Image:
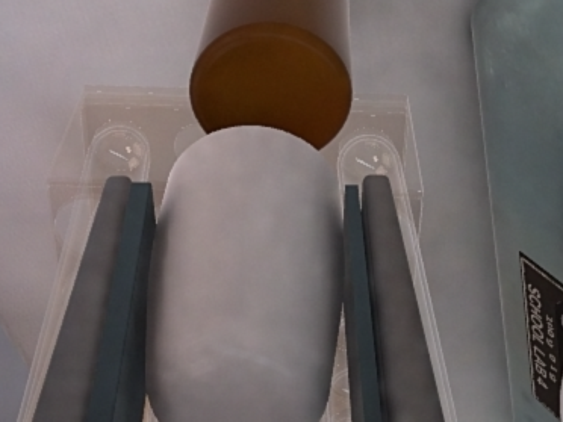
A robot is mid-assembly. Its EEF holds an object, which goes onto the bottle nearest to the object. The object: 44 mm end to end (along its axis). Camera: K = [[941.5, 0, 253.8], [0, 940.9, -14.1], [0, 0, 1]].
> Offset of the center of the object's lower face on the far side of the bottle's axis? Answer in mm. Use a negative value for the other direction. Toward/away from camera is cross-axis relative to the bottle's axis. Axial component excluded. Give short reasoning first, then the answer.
Leading end at [253, 197], bottle at [270, 102]
Gap along the axis ≈ 25.2 mm
Pushed straight on, it lands at [260, 114]
Its miss has a component of 13.1 px away from the camera
Scale that way ≈ 4.38 px/mm
Offset = 13.1 / 4.38 = 3.0 mm
So: 3.0
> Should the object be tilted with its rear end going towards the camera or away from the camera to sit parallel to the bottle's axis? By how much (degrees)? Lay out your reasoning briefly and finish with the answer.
If it were straight, the object would be seen about 39° from end-on
It's seen about 38° from end-on
Its rear end leans 39 - 38 = 1° towards the camera, so its leading end points away from the camera
So: Away, 1°
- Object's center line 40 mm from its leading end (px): [236, 390]
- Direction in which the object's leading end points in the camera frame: [0.05, -0.42, 0.90]
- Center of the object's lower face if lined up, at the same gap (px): [264, 184]
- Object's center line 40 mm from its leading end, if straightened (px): [235, 392]
